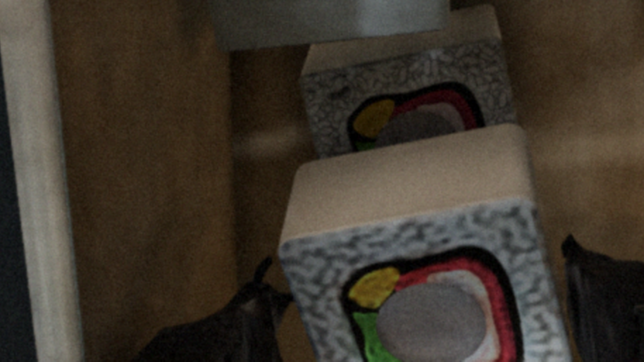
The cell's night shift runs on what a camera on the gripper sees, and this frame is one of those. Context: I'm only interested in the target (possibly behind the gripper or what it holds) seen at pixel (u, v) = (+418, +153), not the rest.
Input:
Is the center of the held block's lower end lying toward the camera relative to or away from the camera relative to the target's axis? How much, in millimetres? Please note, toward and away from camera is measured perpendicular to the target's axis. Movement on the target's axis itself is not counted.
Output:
6 mm away

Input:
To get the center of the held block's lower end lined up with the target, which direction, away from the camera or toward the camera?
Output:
toward

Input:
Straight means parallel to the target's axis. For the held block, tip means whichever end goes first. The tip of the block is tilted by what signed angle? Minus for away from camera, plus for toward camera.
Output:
+8°

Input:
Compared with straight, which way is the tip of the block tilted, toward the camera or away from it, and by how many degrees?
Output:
Toward the camera, 8°

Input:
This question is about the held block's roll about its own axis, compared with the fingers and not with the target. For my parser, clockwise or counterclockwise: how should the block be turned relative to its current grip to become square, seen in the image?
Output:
clockwise

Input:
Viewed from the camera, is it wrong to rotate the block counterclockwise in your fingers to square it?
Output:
Yes

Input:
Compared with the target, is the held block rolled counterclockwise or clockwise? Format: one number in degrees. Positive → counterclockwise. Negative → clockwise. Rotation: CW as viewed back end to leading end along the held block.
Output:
1
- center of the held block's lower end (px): [432, 230]
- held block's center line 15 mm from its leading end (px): [432, 293]
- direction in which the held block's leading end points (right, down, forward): [0.00, -0.47, 0.88]
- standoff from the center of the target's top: 16 mm
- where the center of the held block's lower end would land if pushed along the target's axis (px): [431, 185]
